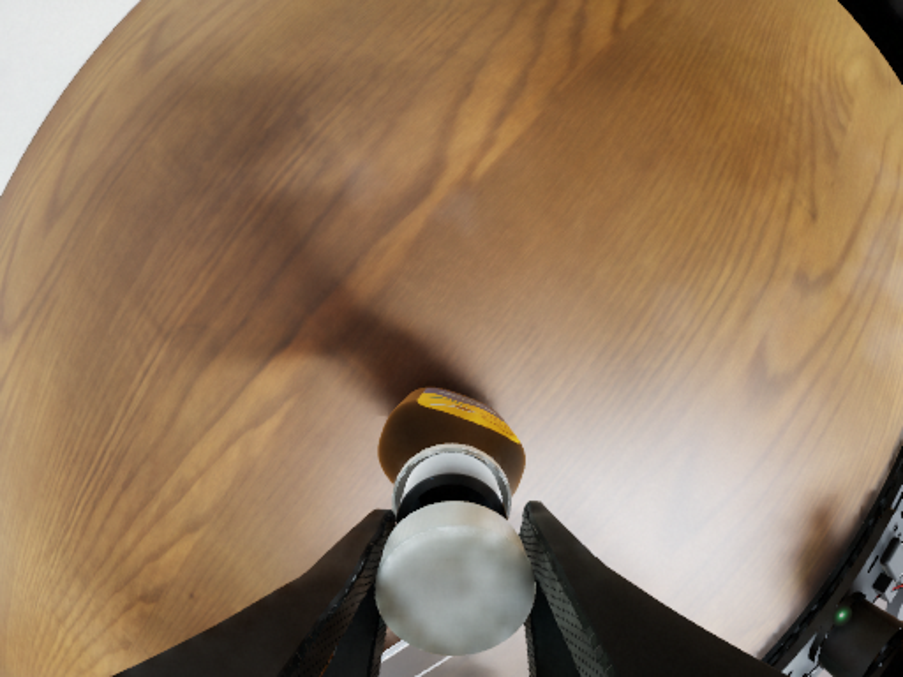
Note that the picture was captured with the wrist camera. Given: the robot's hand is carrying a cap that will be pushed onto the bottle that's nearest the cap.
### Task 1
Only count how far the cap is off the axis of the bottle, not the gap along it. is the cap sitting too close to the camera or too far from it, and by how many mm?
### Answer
too far from the camera, 7.2 mm
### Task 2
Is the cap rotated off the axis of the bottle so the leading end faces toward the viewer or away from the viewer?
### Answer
Away
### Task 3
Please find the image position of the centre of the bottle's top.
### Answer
x=451, y=525
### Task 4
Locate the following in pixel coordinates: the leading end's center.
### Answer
x=454, y=566
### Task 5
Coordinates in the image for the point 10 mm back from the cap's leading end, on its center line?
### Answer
x=455, y=588
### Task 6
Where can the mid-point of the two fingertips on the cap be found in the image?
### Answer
x=457, y=526
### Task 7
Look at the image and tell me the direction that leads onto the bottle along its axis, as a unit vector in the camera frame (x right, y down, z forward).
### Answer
[0.00, 0.01, 1.00]
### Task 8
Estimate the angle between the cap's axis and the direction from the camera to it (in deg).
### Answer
26
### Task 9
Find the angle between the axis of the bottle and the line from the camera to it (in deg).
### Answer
25
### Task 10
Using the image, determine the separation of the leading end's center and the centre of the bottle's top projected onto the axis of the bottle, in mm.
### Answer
6.5
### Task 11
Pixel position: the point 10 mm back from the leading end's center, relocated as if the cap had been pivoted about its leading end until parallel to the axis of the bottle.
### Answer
x=454, y=591
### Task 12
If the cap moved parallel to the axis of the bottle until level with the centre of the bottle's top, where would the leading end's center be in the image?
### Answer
x=454, y=552
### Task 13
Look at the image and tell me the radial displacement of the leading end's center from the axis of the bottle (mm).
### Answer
7.2
